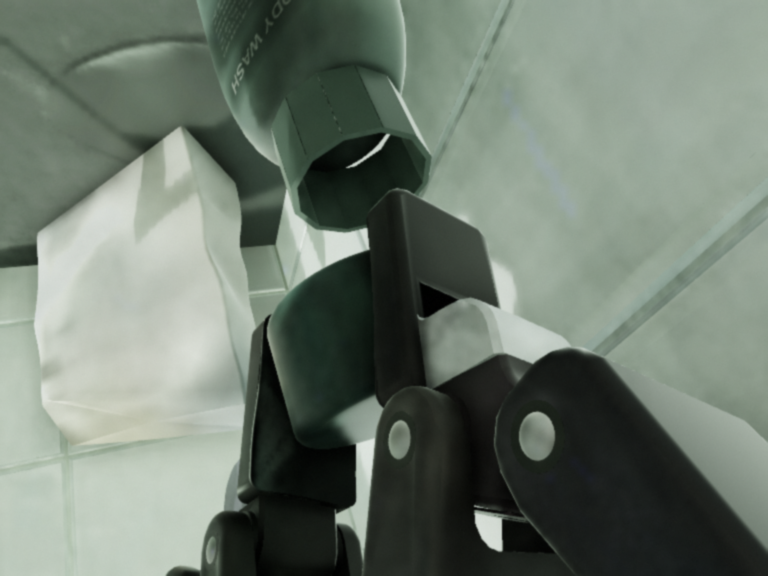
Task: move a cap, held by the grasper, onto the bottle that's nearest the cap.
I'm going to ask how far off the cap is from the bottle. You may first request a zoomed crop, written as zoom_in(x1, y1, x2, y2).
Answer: zoom_in(110, 10, 550, 450)
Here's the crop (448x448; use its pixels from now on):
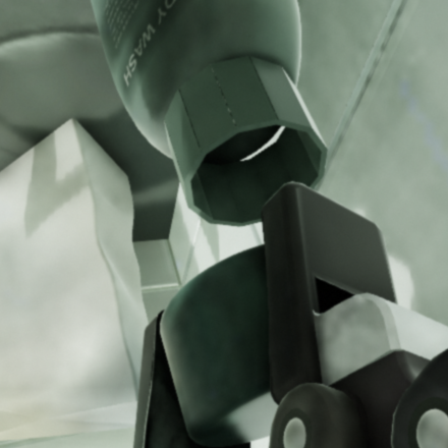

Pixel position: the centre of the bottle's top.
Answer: (257, 178)

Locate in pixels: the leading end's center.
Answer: (252, 290)

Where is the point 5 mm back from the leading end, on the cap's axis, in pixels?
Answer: (260, 313)

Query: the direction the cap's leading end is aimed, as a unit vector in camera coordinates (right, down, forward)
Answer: [-0.33, -0.86, 0.40]

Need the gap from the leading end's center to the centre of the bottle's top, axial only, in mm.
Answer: 29

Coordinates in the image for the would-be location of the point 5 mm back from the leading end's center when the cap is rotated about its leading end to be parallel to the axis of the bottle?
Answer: (260, 312)

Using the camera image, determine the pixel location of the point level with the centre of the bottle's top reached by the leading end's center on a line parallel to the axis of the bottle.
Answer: (213, 180)

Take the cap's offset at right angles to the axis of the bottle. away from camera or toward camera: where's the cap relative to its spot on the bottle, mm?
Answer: toward camera, 5 mm

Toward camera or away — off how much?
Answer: 5 mm toward the camera.

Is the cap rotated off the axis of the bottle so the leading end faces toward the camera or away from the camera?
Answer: Toward

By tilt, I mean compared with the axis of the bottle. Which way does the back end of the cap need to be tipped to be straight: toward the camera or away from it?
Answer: The back end needs to be tipped toward the camera.

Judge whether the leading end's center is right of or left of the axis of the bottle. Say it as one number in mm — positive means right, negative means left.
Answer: -9

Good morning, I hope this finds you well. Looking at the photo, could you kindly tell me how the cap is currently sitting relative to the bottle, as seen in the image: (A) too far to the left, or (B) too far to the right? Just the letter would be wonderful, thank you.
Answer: A

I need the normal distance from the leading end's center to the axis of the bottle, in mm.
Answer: 10
